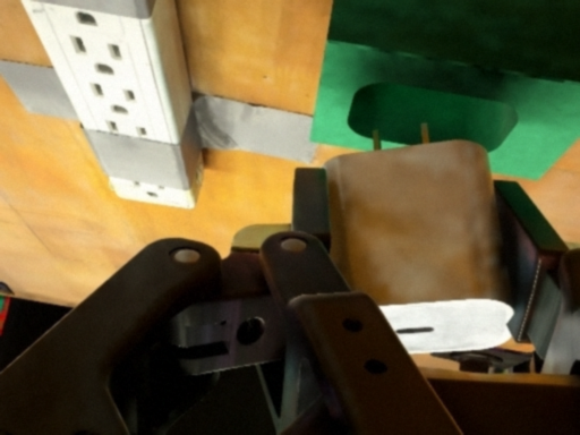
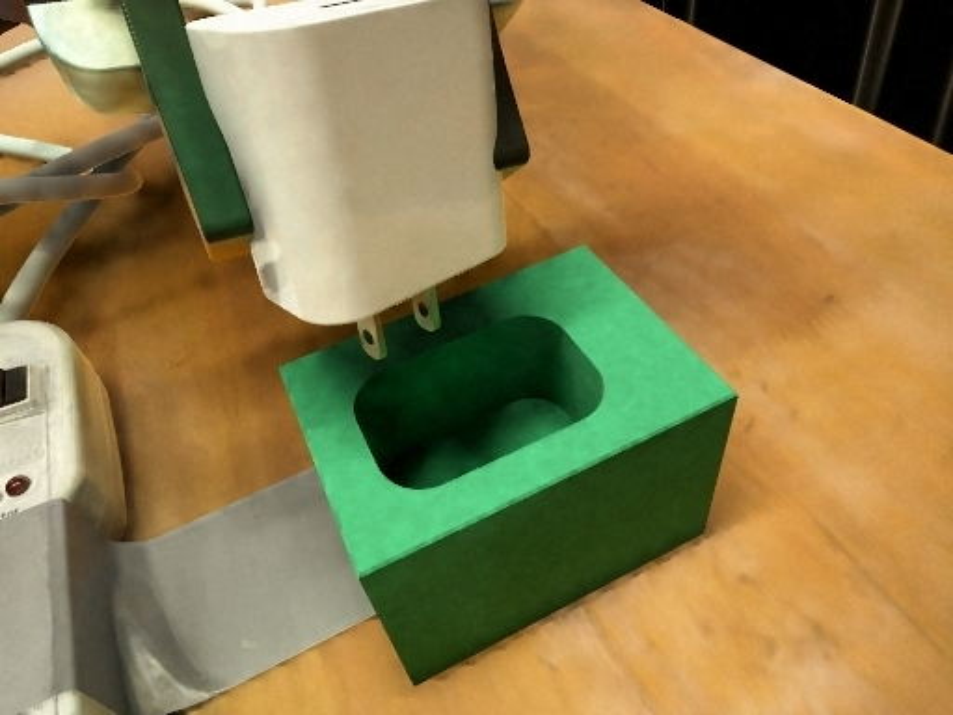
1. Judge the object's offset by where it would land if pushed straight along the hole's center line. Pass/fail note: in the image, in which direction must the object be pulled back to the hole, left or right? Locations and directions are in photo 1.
Right
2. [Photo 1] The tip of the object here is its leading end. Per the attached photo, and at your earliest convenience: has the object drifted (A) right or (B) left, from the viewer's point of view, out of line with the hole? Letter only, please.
B
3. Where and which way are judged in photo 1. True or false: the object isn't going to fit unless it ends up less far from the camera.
False
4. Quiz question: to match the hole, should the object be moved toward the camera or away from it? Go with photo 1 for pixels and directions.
Away from it
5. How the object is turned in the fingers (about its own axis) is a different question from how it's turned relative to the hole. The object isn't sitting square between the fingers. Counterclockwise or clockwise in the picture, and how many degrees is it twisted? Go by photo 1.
Counterclockwise, 17°
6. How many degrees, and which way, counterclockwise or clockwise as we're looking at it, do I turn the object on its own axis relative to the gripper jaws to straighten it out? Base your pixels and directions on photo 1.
17 degrees clockwise
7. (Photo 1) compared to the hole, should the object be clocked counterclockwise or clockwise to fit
clockwise
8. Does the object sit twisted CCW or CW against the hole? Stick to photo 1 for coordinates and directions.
It sits twisted 18° CCW.
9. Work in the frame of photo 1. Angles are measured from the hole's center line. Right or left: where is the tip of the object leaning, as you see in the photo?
left
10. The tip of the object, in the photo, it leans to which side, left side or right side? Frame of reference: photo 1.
left
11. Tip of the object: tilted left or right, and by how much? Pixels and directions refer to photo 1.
Left by 8°
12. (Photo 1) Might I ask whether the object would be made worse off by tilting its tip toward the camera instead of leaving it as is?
No
